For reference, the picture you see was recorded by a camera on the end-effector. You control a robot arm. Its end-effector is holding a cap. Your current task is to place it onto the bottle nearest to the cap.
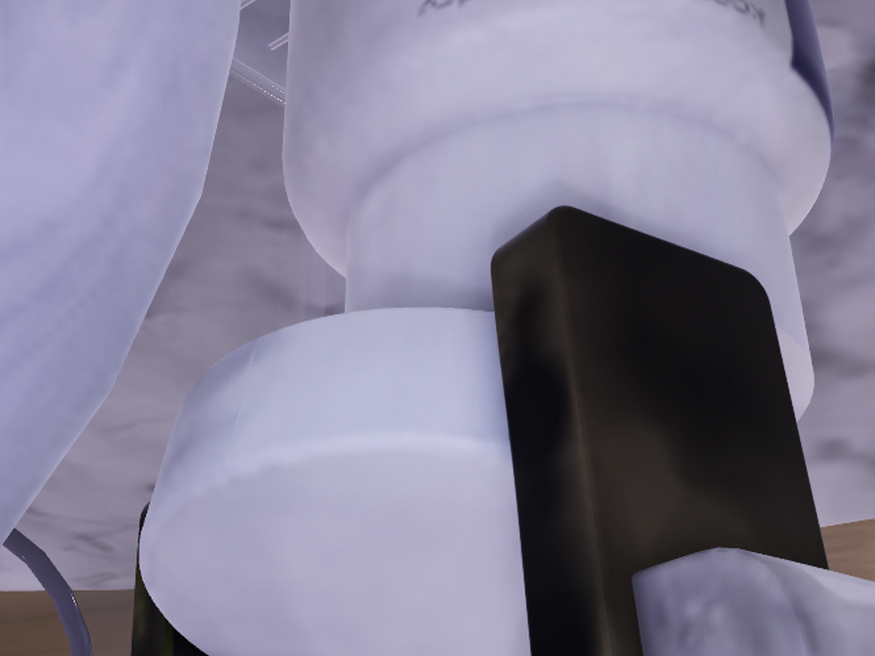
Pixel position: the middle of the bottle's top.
x=579, y=413

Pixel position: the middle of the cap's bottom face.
x=461, y=478

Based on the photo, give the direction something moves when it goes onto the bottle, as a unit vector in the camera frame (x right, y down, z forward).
[-0.08, -0.80, 0.59]

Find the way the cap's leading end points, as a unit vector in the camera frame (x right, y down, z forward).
[0.06, -0.72, 0.69]

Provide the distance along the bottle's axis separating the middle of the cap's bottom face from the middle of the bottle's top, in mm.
7

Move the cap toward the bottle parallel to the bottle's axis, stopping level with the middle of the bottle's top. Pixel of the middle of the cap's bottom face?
x=458, y=405

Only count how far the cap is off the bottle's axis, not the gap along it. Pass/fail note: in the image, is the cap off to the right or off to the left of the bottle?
Off to the left

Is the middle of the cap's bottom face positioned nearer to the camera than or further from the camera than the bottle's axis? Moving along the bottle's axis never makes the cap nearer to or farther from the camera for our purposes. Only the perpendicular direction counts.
nearer

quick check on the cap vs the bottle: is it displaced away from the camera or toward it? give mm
toward the camera, 3 mm

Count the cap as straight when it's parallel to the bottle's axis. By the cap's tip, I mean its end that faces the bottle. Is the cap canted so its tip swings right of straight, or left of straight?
Right

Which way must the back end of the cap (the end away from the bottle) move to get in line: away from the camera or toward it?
Away from the camera
